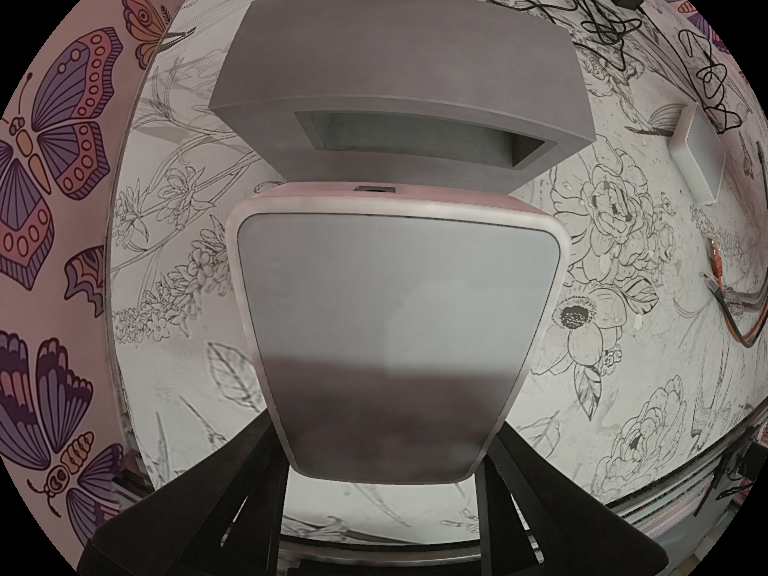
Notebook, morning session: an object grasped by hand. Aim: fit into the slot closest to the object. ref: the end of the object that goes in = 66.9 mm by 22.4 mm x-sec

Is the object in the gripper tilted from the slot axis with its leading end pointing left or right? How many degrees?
1° right
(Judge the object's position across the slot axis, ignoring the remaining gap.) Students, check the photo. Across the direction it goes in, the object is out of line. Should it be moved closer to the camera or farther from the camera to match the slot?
Farther
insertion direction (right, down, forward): [0.07, -1.00, -0.05]
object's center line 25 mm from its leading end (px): [396, 301]
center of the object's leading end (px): [404, 189]
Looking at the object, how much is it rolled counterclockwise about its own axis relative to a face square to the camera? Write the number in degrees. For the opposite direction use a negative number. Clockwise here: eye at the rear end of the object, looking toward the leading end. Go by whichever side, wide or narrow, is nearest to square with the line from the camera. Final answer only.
-3
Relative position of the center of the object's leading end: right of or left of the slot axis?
left
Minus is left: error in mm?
-5.0 mm
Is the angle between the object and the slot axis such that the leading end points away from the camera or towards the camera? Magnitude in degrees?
24° towards
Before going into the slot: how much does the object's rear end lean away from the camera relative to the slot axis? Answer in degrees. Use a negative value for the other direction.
24
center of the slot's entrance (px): [427, 138]
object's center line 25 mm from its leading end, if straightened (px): [394, 317]
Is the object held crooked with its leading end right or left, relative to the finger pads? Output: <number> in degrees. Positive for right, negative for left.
1
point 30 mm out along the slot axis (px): [422, 228]
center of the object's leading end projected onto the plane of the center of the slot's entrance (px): [410, 78]
